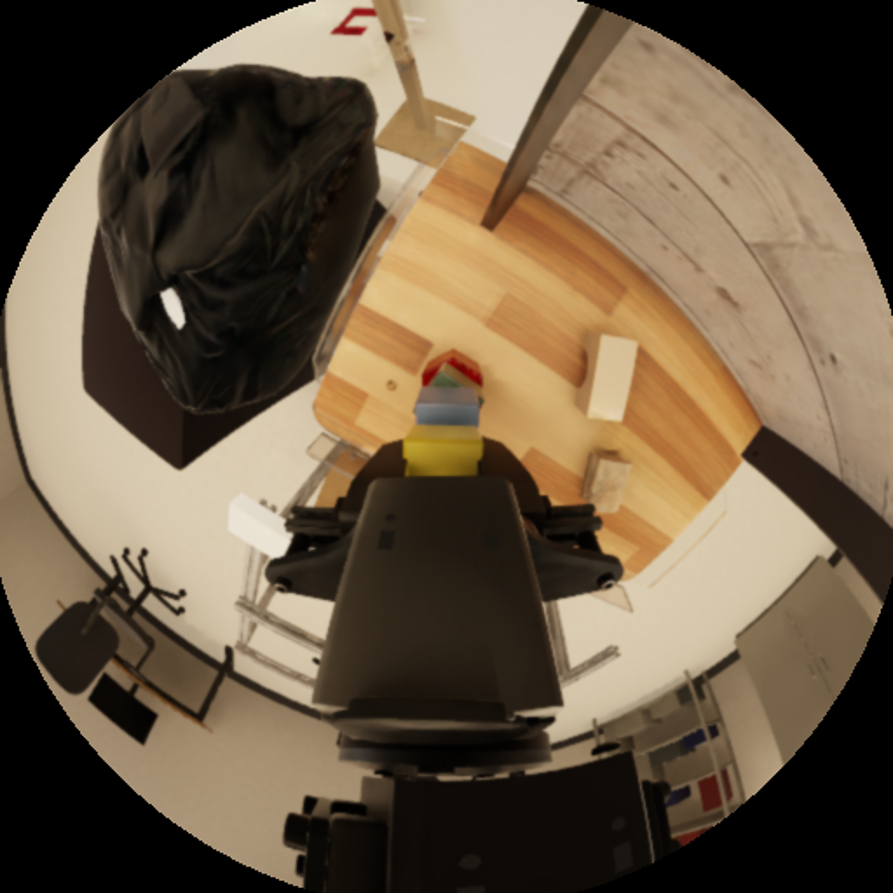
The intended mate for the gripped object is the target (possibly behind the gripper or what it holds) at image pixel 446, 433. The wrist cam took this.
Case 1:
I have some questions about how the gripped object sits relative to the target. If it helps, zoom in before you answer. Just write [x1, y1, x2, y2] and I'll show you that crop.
[360, 370, 540, 550]
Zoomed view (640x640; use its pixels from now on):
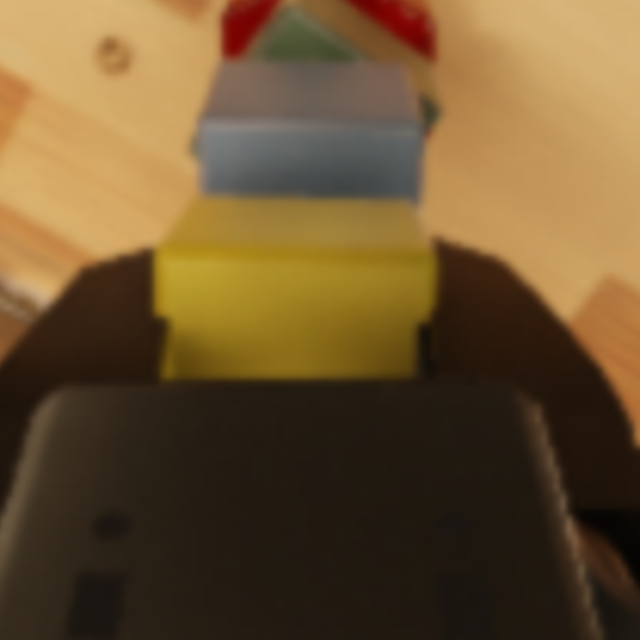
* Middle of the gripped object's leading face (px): (299, 310)
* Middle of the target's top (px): (309, 227)
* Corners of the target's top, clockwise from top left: (194, 116), (426, 123), (416, 330), (202, 322)
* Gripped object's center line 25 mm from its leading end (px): (290, 376)
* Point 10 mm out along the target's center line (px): (303, 260)
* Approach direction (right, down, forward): [0.07, -0.44, 0.90]
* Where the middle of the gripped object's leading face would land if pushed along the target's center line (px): (303, 283)
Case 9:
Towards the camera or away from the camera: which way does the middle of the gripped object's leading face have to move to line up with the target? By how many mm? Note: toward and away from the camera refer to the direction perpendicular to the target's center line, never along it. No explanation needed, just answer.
Towards, 8.2 mm
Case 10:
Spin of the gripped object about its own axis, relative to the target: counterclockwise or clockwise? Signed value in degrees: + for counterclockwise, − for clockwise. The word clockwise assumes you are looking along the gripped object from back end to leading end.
-0.1
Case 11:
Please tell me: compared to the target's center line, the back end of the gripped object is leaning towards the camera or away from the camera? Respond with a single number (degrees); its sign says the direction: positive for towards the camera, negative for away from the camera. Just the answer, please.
11.9
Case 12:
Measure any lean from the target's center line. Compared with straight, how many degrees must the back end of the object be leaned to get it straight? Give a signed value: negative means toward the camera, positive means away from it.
+11.9°
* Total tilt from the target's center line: 11.9°
